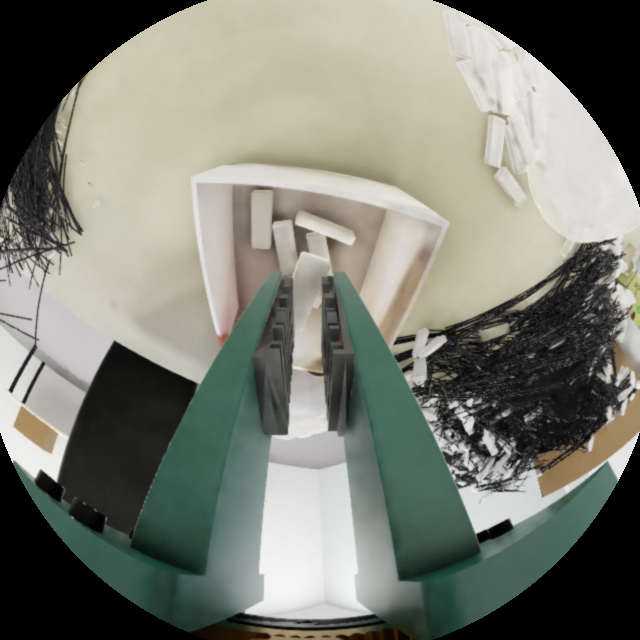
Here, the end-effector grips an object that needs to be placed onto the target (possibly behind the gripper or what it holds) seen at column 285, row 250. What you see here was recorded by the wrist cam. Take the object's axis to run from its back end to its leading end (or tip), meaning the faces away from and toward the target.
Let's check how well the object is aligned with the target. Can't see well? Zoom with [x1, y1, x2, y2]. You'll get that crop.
[180, 140, 390, 350]
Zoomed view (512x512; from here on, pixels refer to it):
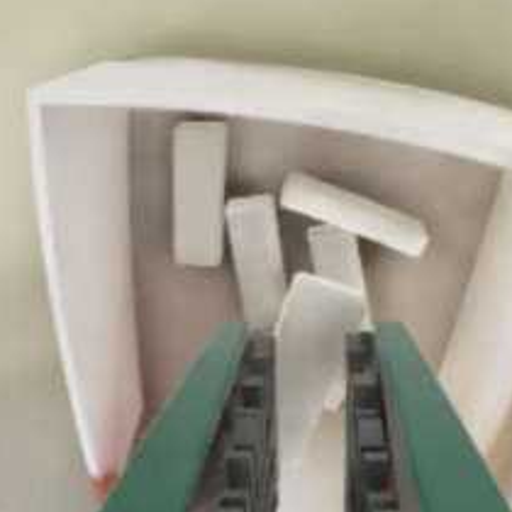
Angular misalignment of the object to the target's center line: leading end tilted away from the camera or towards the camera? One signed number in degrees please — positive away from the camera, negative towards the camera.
2
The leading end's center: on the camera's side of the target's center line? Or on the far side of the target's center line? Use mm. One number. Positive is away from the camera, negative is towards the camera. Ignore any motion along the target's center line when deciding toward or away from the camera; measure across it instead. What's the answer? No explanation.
-6.4
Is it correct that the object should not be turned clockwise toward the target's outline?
Yes
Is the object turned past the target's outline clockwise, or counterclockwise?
clockwise
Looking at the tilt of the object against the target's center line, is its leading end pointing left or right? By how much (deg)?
0°
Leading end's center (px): (296, 368)
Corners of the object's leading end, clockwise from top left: (297, 268), (366, 290), (295, 450), (237, 435)
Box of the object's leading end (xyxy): [237, 268, 366, 450]
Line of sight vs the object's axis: 34°
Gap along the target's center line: 46.3 mm
